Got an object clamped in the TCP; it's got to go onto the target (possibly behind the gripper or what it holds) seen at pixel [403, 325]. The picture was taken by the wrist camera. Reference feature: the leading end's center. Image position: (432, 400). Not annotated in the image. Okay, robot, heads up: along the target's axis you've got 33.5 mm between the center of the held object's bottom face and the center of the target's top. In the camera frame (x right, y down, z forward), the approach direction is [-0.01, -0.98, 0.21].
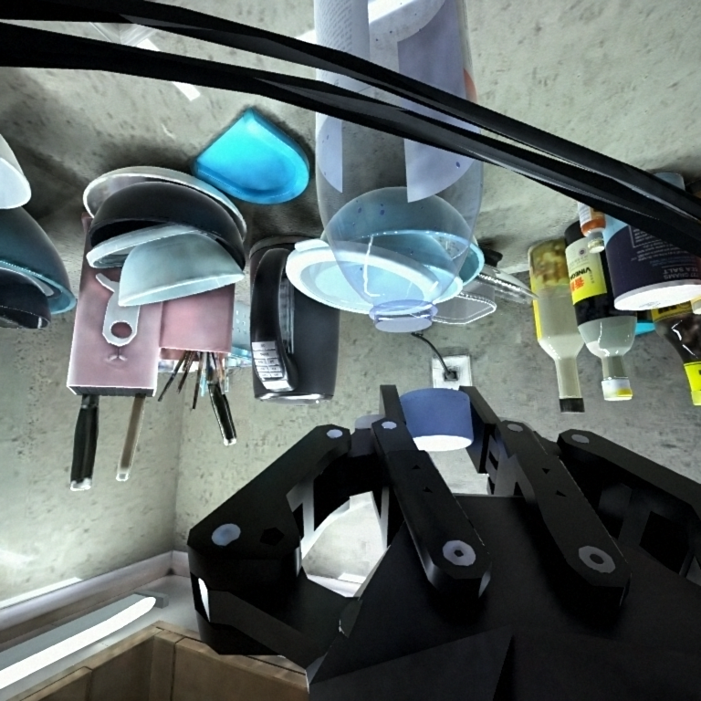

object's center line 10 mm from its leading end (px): (434, 423)
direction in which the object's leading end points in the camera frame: [0.02, -0.89, 0.45]
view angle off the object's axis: 71.4°
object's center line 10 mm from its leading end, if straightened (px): (433, 424)
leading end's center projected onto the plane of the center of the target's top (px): (427, 324)
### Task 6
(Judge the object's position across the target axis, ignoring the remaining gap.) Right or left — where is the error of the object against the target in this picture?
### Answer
Right
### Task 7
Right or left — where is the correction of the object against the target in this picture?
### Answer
Left
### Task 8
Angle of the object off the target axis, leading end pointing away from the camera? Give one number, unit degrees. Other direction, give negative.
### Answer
+14.7
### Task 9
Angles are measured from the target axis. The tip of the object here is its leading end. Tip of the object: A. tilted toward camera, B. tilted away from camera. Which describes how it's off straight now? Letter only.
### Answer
B
